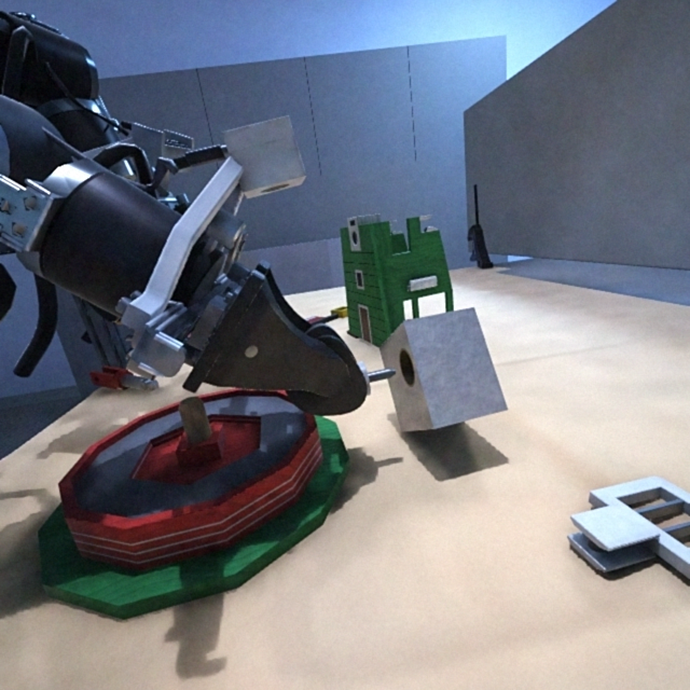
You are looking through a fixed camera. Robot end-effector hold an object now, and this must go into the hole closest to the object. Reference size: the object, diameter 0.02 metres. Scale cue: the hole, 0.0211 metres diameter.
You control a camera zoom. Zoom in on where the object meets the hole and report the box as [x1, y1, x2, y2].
[340, 300, 450, 410]
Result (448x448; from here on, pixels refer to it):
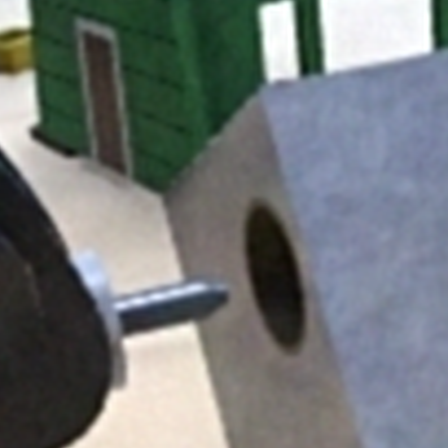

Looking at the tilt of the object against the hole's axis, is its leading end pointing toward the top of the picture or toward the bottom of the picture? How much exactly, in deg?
0°

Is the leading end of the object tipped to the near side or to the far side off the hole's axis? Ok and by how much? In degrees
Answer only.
Near side, 5°

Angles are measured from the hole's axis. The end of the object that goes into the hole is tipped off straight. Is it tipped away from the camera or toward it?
toward
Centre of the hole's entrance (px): [273, 277]
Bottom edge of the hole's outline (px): [290, 348]
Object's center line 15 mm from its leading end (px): [125, 316]
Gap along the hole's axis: 8.2 mm
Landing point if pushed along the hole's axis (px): [280, 282]
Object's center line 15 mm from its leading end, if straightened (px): [127, 316]
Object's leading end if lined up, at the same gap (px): [220, 288]
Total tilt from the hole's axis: 5°
